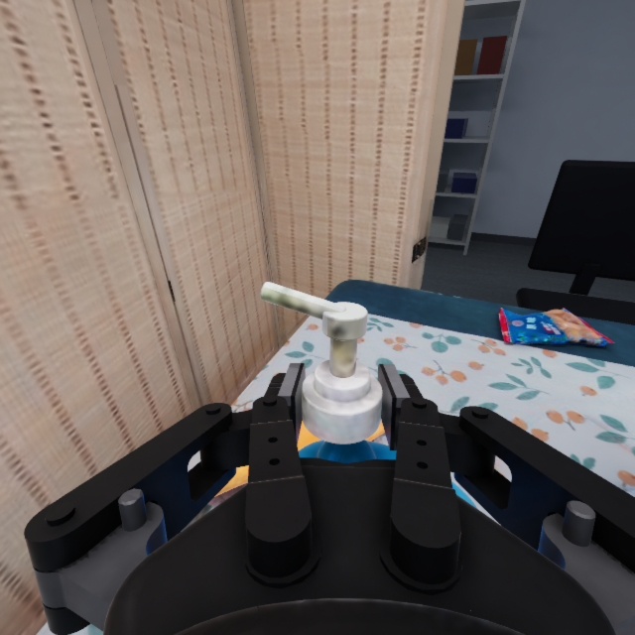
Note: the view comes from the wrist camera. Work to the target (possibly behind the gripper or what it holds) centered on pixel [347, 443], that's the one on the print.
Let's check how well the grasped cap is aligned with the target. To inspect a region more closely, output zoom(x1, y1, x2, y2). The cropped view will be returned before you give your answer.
zoom(260, 320, 410, 470)
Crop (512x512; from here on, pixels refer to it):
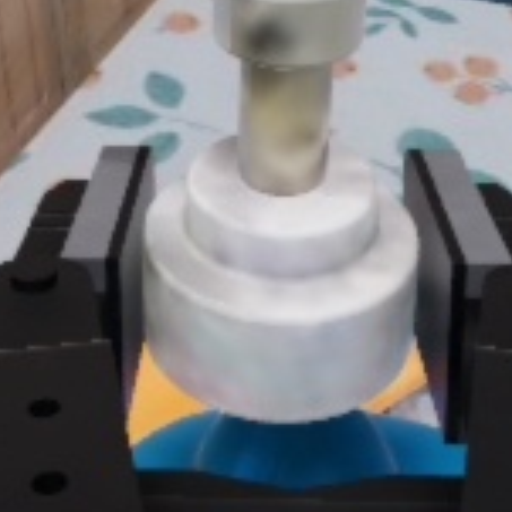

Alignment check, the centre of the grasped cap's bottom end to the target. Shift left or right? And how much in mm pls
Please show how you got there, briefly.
Bottom at (275, 326), target at (299, 420)
Gap along the axis ≈ 18.6 mm
Pushed straight on, it lands at (272, 417)
Its miss has a component of 27.5 px left
Scale that way ≈ 7.02 px/mm
Offset = 27.5 / 7.02 = 3.9 mm
Answer: Right, 3.9 mm

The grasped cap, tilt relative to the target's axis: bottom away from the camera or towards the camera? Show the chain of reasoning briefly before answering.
If it were straight, the grasped cap would be seen about 43° from end-on
It's seen about 50° from end-on
Its top leans 50 - 43 = 7° away from the camera, so its bottom points towards the camera
Answer: Towards

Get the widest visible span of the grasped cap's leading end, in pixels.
270 px

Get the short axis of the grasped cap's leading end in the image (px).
181 px

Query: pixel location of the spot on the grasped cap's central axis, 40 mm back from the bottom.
(287, 63)

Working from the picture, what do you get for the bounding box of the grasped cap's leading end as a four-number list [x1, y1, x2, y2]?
[141, 245, 411, 426]

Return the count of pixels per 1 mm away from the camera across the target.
5.8

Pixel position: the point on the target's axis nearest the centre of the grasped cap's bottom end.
(305, 328)

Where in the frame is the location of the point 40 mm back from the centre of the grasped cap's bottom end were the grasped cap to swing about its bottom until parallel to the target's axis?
(285, 85)
